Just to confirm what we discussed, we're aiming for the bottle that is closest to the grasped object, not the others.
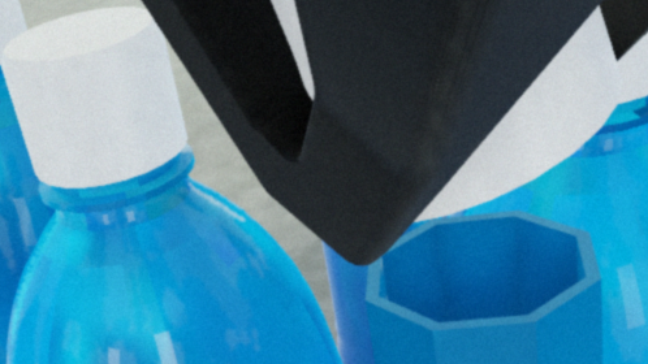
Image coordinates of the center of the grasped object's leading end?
(463, 132)

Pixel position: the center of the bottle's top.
(478, 265)

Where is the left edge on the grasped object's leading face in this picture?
(320, 186)

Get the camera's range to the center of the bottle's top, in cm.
12.0 cm

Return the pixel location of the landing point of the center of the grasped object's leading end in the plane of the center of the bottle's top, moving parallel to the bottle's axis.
(475, 266)

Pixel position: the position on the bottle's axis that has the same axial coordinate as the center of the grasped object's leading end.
(467, 131)

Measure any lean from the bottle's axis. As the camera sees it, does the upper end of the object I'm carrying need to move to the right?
Yes

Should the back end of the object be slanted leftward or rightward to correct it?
It should be slanted rightward.

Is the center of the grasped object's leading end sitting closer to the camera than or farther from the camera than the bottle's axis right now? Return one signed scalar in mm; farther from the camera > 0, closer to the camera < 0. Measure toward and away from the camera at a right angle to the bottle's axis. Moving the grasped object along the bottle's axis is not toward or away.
-0.1

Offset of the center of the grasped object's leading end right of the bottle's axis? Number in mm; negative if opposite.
-0.4

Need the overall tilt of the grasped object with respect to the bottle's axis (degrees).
15°
